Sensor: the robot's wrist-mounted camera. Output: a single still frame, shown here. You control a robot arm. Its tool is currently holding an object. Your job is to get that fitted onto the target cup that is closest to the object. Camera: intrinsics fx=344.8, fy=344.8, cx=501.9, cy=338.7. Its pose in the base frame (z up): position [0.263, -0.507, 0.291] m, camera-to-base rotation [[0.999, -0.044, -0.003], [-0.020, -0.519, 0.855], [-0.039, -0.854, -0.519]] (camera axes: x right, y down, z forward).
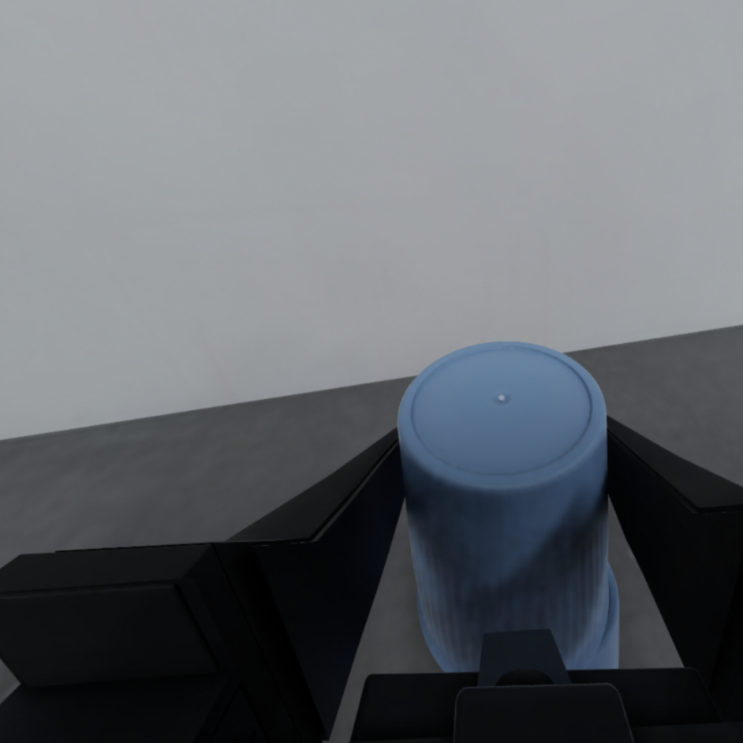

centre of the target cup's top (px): x=555, y=582
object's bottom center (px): x=511, y=572
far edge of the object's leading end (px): x=517, y=487
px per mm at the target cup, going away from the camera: 2.4
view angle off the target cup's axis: 24 degrees
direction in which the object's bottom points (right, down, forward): [0.04, 0.83, 0.56]
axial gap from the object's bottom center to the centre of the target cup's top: 12.0 mm
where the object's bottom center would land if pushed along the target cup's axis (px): x=512, y=585
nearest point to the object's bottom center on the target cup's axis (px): x=556, y=569
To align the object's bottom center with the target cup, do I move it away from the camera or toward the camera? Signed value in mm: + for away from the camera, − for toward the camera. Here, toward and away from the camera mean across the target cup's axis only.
+2.6
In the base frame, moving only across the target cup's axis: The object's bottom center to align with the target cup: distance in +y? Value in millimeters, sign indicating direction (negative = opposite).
+0.2
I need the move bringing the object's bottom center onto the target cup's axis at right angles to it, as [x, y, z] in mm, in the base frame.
[20.4, 0.2, 0.0]
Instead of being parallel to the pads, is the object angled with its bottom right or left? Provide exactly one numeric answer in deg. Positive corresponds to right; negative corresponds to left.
+1
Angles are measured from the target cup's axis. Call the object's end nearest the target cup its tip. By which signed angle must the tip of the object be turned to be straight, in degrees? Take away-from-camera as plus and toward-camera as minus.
-2°
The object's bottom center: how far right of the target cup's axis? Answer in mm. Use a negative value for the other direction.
-20.2
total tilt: 2 degrees
